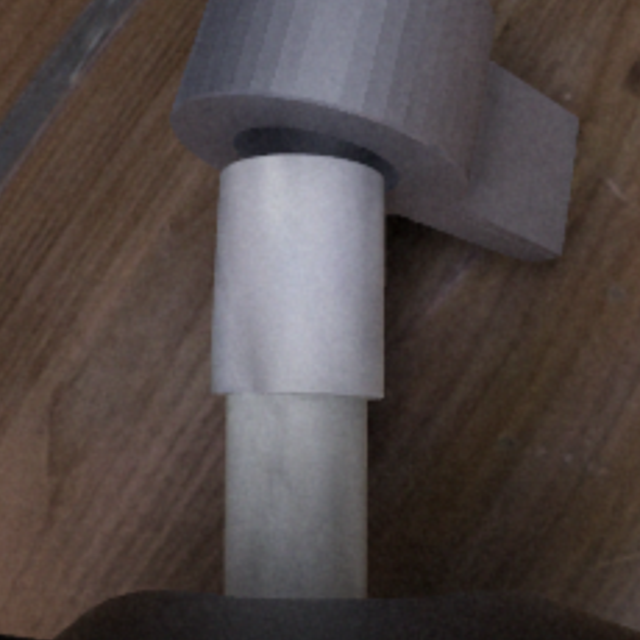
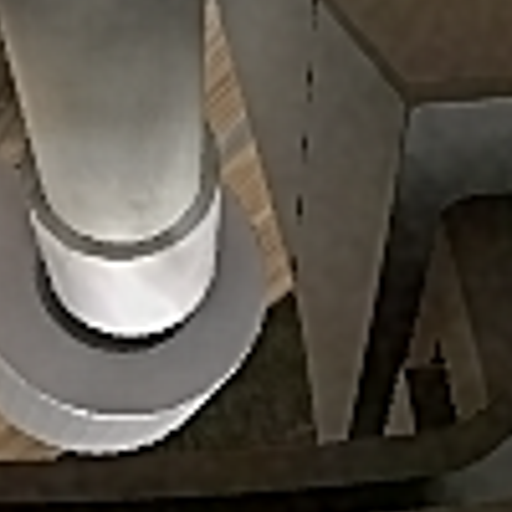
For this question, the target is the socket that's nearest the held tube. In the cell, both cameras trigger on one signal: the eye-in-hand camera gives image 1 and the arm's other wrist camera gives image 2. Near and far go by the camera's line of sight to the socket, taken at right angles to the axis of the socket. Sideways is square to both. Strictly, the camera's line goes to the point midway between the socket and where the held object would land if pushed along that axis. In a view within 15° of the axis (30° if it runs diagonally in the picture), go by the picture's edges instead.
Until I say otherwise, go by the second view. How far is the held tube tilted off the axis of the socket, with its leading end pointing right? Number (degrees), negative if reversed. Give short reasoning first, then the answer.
Leading end at [131, 255]
50 mm back along its center line: [119, 151]
If it were straight, that would be at [181, 153]
The difference has a component of 56.5 px left
At about 6.12 px/mm, that's 56.5 / 6.12 = 9.2 mm
Its tail end leans asin(9.2 / 50) = 11° that way, so its leading end points right
Answer: 11
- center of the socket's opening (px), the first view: [315, 163]
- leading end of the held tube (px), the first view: [302, 179]
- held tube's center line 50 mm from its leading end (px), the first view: [296, 427]
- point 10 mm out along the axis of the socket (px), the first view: [304, 209]
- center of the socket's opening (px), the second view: [119, 270]
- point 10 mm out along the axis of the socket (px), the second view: [127, 253]
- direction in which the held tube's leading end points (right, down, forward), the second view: [0.06, 0.54, 0.84]
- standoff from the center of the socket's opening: 3.5 mm
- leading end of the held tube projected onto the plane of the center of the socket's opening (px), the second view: [128, 261]
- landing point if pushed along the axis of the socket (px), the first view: [306, 163]
